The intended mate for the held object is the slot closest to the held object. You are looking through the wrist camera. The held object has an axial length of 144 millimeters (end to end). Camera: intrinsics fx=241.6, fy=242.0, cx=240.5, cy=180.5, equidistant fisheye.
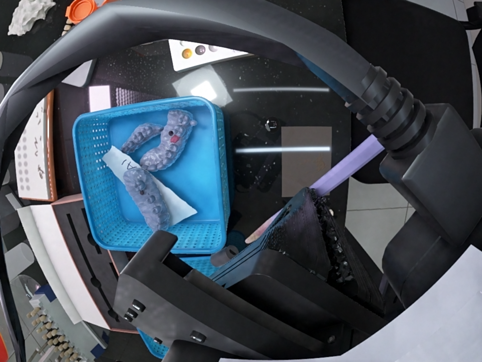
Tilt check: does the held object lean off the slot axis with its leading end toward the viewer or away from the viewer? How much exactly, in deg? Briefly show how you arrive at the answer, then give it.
Leading end at (246, 242)
50 mm back along its center line: (279, 219)
If it were straight, that would be at (287, 219)
The difference has a component of 5.7 px toward the viewer
At about 0.93 px/mm, that's 5.7 / 0.93 = 6.1 mm
Its rear end leans asin(6.1 / 50) = 7° that way, so its leading end points away from the viewer
So: Away, 7°
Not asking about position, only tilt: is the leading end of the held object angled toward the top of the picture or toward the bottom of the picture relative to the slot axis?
Down
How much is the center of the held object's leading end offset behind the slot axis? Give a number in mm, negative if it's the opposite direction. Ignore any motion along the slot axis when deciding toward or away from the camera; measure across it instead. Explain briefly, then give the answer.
Leading end at (246, 242), slot at (232, 252)
Gap along the axis ≈ 22.8 mm
Pushed straight in, it lands at (231, 250)
Its miss has a component of 0.7 px away from the viewer
Scale that way ≈ 0.88 px/mm
Offset = 0.7 / 0.88 = 0.8 mm
So: 0.8
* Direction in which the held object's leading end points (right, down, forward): [-0.44, 0.51, 0.74]
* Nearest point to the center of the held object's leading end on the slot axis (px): (246, 245)
